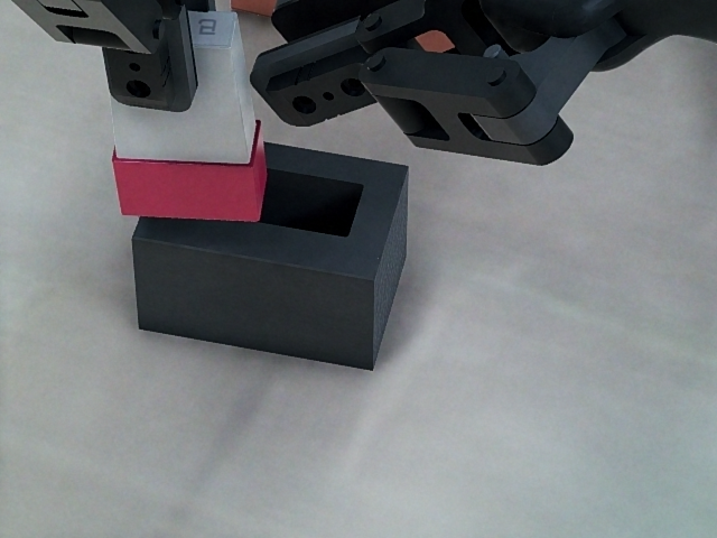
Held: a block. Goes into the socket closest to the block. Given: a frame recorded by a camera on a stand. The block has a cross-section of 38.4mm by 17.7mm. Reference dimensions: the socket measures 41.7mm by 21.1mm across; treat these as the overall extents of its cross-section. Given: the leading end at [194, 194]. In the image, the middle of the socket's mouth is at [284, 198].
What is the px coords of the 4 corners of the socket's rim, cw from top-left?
[222, 160], [364, 184], [348, 237], [203, 212]
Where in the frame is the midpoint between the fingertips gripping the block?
[163, 51]
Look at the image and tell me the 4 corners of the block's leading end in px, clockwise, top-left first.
[130, 167], [267, 173], [259, 222], [120, 215]
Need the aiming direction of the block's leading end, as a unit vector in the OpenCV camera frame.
[0.05, 0.64, 0.77]
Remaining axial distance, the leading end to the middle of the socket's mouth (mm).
17 mm
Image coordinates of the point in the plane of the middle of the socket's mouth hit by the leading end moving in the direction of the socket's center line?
[196, 237]
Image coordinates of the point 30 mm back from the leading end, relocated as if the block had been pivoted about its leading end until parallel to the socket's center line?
[190, 116]
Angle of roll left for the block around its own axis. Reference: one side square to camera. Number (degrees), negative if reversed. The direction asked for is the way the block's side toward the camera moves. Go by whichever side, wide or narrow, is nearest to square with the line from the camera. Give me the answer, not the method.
+14
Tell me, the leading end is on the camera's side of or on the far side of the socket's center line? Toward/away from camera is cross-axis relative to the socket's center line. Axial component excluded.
Camera's side
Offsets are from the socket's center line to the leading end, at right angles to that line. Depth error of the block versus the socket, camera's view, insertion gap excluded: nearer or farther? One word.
nearer
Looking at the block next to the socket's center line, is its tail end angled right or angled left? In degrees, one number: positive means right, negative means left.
-3
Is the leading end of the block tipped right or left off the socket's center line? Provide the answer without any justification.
Right
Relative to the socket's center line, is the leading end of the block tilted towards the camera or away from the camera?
Away
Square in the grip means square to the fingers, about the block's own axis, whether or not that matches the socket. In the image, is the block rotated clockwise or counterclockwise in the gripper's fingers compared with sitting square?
counterclockwise
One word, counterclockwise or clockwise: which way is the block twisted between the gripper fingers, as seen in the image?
counterclockwise
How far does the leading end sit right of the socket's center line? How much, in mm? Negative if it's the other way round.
-25
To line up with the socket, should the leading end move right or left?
Right
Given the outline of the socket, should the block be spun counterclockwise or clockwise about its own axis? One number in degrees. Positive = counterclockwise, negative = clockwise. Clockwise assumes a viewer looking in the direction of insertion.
-7
